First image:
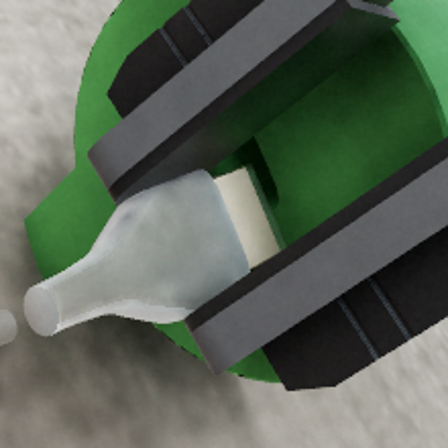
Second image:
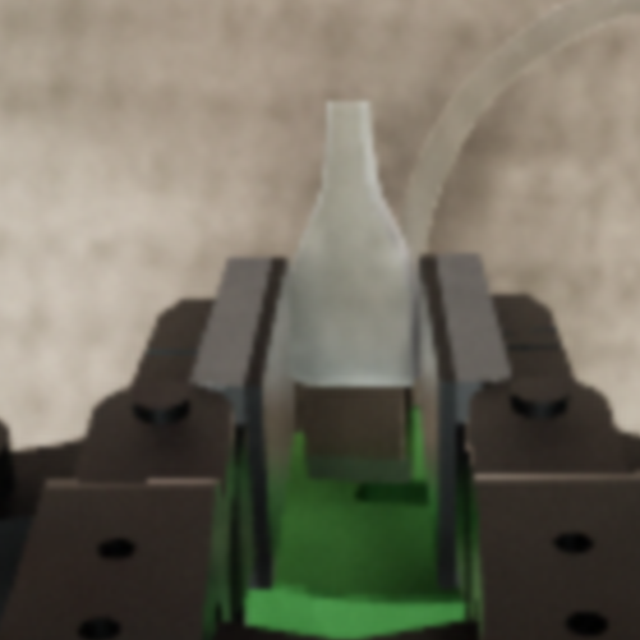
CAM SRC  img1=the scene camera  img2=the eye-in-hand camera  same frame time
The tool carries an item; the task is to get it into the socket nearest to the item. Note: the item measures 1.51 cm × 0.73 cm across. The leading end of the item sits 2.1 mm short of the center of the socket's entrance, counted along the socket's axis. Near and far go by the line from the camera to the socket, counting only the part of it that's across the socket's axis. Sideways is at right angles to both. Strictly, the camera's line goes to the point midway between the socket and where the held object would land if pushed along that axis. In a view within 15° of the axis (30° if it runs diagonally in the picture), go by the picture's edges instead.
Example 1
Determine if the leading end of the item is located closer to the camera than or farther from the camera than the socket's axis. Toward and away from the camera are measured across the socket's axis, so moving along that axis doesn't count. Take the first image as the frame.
closer
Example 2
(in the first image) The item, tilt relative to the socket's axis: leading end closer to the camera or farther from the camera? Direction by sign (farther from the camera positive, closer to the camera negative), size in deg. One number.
-2
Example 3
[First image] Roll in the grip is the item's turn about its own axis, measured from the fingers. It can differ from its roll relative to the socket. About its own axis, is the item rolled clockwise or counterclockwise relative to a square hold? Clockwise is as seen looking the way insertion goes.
clockwise
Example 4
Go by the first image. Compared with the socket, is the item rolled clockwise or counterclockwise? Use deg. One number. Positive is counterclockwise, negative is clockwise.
-1
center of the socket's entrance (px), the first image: (237, 160)
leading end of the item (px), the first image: (261, 208)
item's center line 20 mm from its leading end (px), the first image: (178, 247)
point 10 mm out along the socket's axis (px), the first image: (200, 173)
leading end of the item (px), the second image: (360, 478)
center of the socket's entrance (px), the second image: (423, 492)
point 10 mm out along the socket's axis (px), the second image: (421, 412)
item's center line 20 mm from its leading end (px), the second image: (354, 311)
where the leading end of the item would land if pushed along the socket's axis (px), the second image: (360, 495)
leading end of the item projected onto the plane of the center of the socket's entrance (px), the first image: (268, 205)
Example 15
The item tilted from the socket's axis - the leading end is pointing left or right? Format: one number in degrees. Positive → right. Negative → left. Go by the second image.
0
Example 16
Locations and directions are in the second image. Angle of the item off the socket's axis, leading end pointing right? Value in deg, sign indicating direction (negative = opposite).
0
